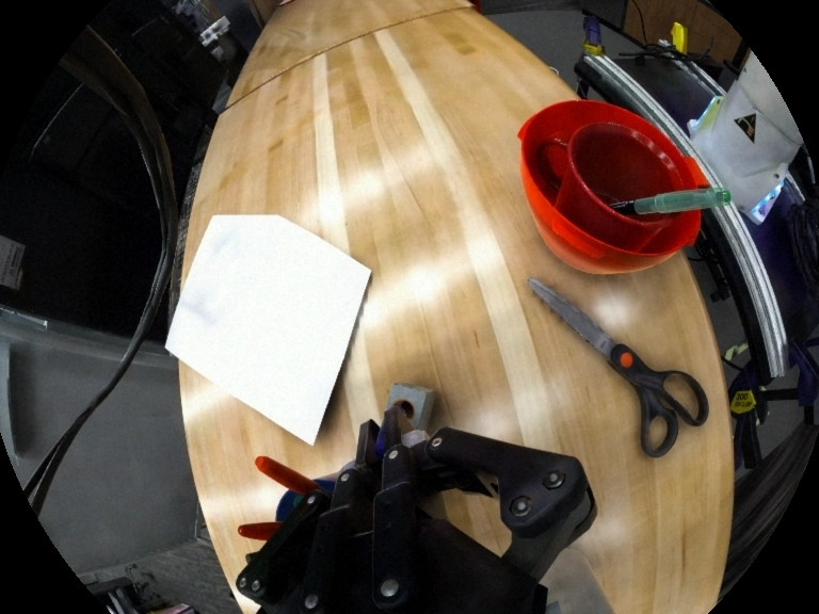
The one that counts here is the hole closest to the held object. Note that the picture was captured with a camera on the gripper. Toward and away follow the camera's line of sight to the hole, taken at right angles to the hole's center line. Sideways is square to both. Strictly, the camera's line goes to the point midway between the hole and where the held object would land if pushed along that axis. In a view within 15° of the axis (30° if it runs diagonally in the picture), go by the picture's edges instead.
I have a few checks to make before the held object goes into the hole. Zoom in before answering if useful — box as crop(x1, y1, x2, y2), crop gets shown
crop(360, 360, 470, 470)
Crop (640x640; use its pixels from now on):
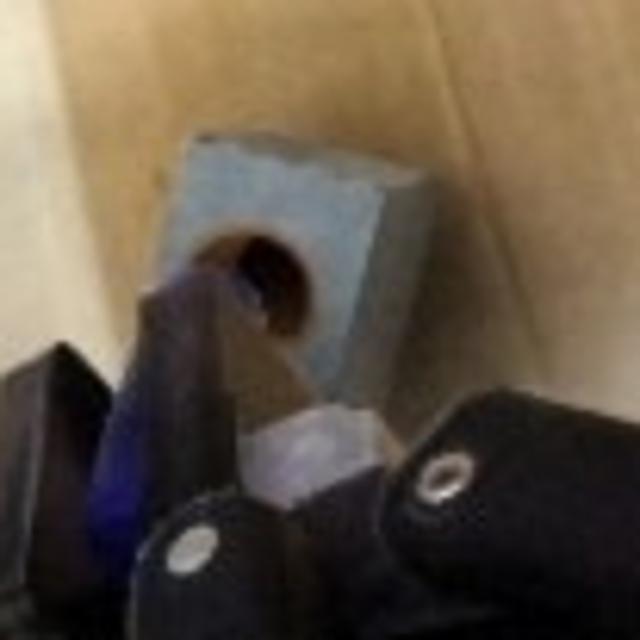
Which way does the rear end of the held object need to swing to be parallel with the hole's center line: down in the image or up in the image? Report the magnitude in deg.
Hard to tell from this view: probably between 47 deg up and 2 deg up. A closer look or another angle would help.
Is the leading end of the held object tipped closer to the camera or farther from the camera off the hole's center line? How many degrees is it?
Hard to tell from this view: somewhere between 36 deg closer and 9 deg farther. A closer look or another angle would help.
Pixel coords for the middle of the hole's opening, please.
(245, 296)
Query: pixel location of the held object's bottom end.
(204, 316)
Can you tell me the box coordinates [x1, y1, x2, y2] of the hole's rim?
[183, 232, 309, 360]
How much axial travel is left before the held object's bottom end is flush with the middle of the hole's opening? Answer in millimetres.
16 mm
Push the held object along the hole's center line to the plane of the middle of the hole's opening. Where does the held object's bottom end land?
(246, 301)
